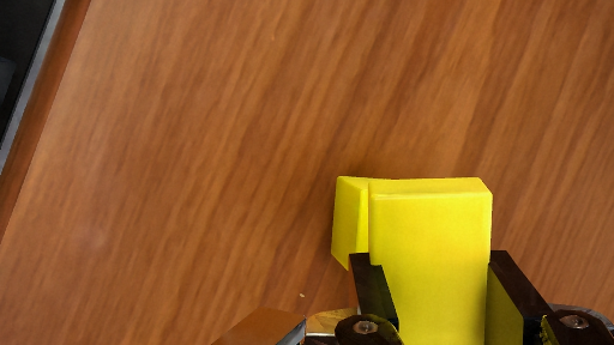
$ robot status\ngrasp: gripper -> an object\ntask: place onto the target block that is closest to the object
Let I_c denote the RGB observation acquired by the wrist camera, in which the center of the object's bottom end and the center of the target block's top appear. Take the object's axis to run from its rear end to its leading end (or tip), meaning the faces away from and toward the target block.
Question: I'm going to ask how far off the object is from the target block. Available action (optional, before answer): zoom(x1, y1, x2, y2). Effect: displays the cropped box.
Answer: zoom(260, 85, 520, 345)
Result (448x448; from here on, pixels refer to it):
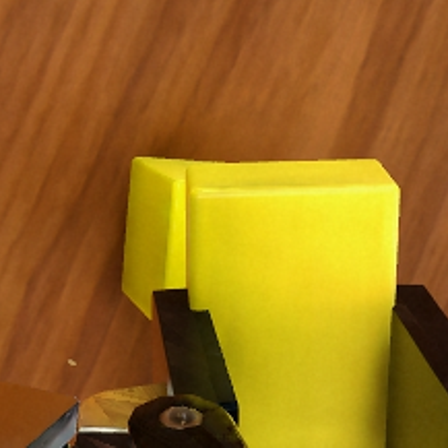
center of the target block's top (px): (240, 261)
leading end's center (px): (278, 348)
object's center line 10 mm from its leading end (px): (290, 376)
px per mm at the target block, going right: 5.1
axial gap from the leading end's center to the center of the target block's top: 35.7 mm
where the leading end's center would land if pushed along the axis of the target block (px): (205, 288)

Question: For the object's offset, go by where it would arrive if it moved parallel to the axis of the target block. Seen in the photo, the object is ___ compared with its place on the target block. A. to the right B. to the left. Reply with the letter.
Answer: B

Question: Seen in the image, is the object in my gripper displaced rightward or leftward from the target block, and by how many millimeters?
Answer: Leftward, 6.8 mm

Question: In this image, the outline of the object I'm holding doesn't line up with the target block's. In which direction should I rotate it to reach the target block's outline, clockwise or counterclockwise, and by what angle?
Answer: Clockwise, 8°.

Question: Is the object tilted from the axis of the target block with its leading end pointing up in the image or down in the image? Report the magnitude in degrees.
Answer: 6° up

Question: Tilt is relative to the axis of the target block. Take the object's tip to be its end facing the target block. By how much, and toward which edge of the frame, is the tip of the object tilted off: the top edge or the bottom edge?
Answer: 6° toward the top edge

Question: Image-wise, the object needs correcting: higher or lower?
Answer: Higher

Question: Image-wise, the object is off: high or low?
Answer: Low
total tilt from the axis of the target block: 13°
